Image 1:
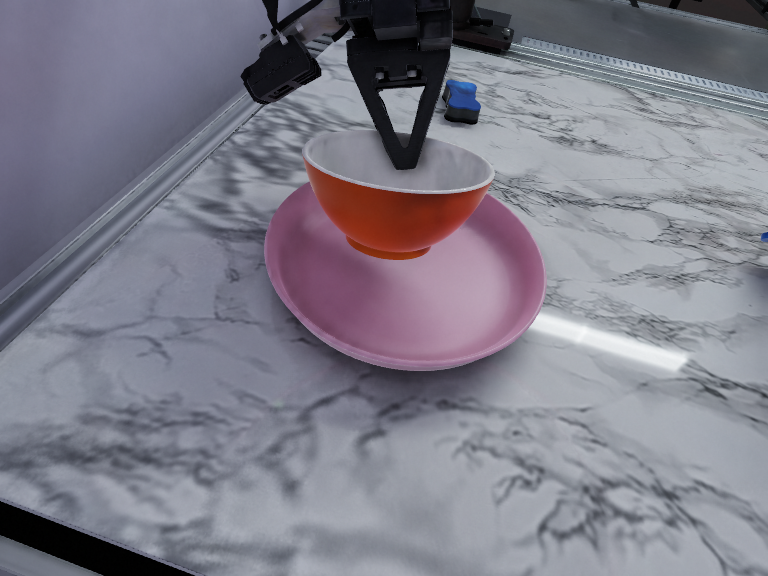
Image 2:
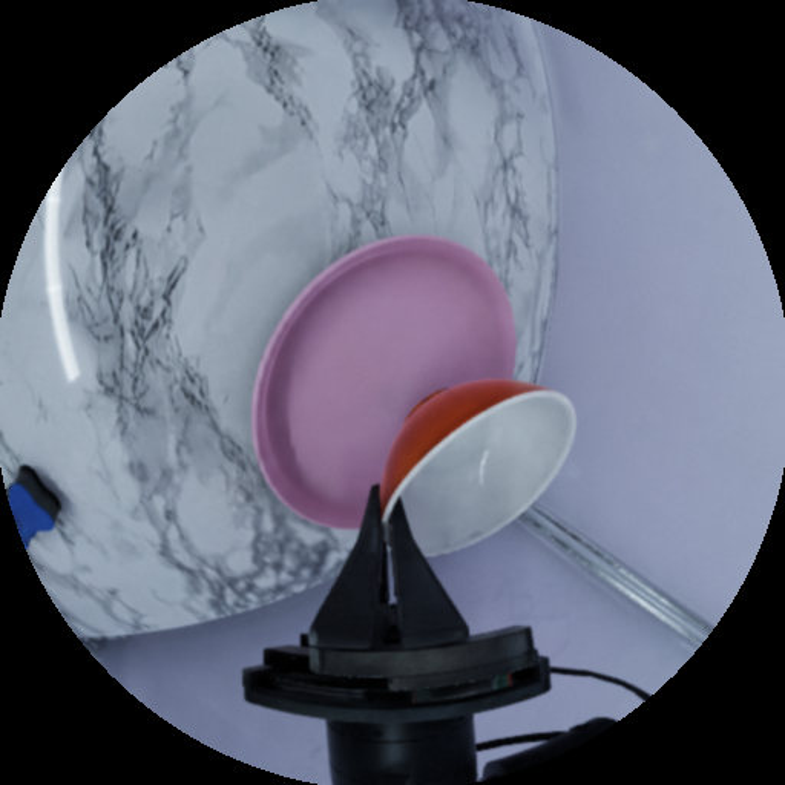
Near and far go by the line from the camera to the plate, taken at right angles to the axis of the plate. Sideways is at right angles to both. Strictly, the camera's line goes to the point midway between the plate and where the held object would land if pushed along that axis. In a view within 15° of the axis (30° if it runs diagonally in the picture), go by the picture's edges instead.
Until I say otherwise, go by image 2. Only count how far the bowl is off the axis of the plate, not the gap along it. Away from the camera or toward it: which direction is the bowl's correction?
Toward the camera.

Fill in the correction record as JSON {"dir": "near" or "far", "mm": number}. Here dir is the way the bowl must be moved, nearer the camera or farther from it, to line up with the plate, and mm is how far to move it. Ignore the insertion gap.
{"dir": "near", "mm": 16.3}

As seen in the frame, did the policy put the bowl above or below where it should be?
Below

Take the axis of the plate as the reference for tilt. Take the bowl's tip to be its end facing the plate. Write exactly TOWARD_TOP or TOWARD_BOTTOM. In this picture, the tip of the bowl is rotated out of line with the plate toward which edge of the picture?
TOWARD_TOP

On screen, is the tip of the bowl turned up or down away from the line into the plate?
up

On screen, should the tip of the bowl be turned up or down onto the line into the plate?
down

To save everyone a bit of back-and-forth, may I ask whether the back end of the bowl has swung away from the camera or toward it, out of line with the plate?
Toward

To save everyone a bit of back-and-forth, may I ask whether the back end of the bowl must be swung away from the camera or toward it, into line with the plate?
Away

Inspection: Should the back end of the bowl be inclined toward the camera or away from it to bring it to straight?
The back end should be inclined 8.1° away from the camera.
